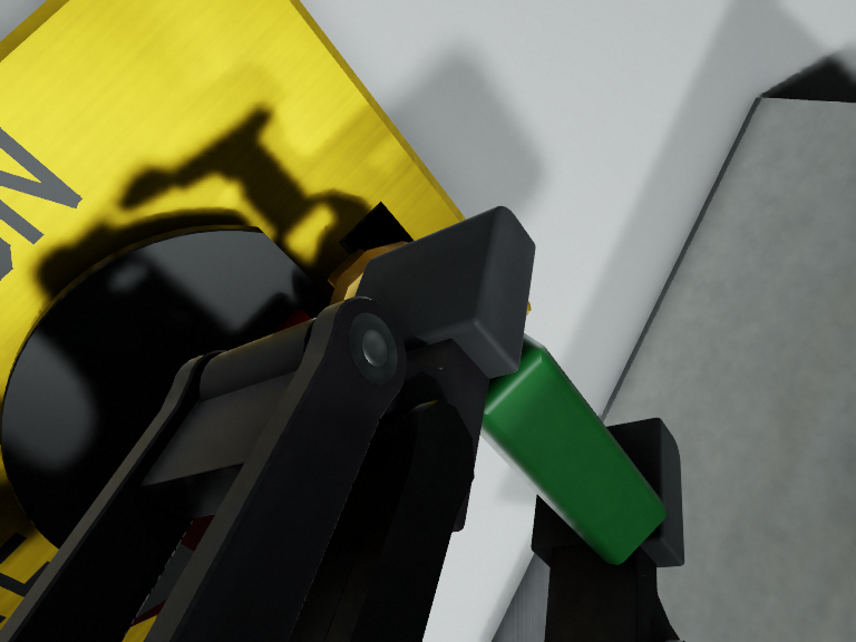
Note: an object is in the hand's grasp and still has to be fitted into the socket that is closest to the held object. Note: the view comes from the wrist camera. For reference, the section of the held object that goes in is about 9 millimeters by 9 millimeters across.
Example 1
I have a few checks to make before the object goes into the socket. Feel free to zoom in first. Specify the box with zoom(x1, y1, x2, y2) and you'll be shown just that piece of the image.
zoom(250, 130, 480, 360)
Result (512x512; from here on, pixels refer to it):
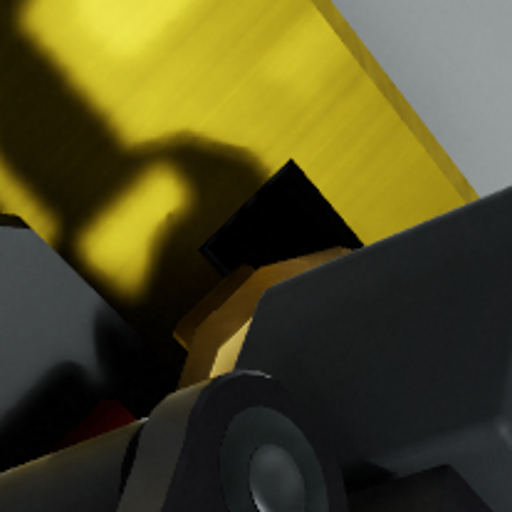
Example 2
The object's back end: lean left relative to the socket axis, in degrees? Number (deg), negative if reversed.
1
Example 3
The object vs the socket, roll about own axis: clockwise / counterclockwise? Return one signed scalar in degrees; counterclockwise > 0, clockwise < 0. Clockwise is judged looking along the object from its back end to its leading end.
-1
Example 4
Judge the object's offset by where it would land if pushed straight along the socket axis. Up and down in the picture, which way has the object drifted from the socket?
Down
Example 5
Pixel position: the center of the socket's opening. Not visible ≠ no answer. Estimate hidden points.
(284,249)
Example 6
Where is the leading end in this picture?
(229,322)
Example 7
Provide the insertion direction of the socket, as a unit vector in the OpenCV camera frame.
[-0.43, -0.32, 0.84]
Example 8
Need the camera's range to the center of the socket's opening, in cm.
13.9 cm
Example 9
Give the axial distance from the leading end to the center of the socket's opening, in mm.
1.0
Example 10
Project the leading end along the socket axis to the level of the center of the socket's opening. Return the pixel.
(225,320)
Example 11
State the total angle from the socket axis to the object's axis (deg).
1
